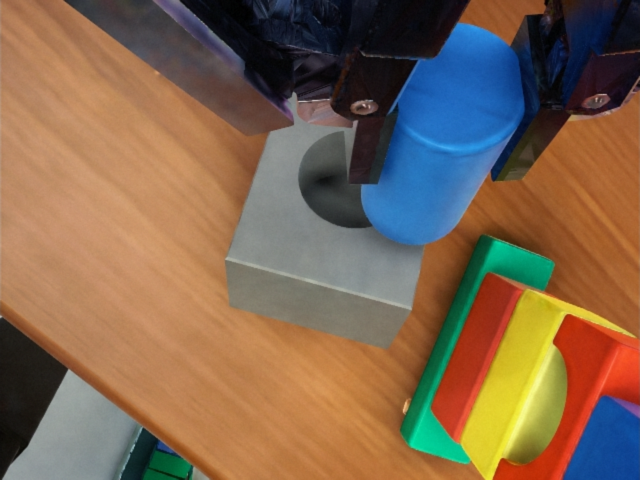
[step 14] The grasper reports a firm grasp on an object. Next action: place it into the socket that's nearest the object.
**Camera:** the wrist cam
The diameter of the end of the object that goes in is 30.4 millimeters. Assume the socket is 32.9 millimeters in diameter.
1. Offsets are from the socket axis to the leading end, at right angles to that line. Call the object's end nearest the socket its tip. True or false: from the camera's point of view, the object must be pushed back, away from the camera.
True

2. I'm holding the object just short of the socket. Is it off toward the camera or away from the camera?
It's off toward the camera.

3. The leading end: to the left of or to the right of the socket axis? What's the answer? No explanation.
Right

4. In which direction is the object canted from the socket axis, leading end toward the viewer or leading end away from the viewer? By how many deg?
8° away

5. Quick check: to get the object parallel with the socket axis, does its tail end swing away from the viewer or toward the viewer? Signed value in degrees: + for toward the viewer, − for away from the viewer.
-8

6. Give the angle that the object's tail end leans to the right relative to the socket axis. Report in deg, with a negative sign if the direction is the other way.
-1

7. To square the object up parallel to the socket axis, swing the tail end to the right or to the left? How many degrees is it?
1° right
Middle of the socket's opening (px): (353, 177)
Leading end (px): (412, 195)
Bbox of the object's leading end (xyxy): [360, 147, 465, 245]
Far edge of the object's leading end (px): (427, 149)
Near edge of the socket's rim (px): (336, 225)
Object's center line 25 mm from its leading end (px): (427, 158)
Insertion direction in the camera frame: [-0.08, 0.42, 0.90]
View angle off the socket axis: 31°
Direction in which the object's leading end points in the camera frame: [-0.02, 0.30, 0.95]
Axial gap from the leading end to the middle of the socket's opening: 4 mm
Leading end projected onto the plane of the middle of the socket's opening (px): (410, 201)
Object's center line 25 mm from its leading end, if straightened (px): (433, 147)
